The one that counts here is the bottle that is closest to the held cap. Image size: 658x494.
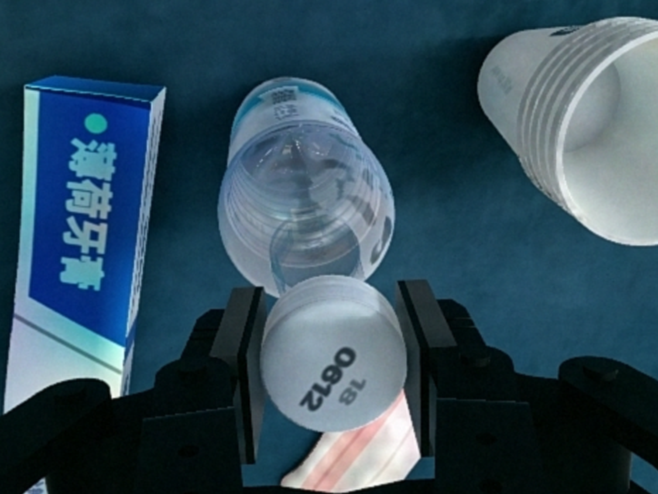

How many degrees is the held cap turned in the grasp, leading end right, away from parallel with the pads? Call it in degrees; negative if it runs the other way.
0

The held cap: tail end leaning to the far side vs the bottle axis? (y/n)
no

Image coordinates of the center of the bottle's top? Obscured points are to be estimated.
(319, 275)

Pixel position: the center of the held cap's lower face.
(332, 336)

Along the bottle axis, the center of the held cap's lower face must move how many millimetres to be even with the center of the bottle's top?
31 mm

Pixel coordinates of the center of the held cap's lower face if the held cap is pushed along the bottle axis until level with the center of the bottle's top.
(319, 276)

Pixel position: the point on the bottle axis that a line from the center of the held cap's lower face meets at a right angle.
(331, 335)

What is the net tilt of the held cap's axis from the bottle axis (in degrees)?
8
